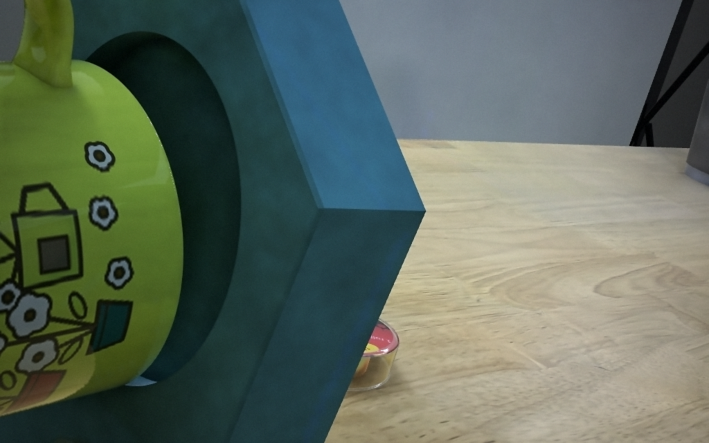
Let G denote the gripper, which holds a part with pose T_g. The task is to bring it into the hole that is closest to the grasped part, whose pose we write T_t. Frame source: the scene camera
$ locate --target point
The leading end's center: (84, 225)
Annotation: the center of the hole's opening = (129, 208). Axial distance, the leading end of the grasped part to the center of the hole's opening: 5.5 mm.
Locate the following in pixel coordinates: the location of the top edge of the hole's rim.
(132, 31)

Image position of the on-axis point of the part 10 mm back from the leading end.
(50, 230)

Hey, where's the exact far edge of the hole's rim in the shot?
(36, 207)

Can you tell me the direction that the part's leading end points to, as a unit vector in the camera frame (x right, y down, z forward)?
[0.70, -0.12, 0.70]

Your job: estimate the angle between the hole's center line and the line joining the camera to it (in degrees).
55.6

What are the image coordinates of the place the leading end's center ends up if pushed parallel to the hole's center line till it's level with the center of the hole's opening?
(102, 225)

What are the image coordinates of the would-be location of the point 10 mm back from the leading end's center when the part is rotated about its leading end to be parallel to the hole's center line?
(49, 224)

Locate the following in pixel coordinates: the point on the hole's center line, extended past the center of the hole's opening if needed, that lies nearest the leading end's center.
(110, 208)

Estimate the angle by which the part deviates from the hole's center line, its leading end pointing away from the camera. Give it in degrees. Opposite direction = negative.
0.8

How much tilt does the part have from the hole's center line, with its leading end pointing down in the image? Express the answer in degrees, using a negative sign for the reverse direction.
-7.6

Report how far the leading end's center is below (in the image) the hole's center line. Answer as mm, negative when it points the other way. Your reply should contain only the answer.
4.4

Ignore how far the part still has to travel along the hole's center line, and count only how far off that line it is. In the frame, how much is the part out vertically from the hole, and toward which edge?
4.4 mm, toward the bottom edge

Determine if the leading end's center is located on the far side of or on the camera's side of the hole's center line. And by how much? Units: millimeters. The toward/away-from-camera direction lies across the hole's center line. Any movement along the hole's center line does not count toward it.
11.8 mm to the far side

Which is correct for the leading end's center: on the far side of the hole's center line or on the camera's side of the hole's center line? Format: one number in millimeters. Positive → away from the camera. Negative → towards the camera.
11.8
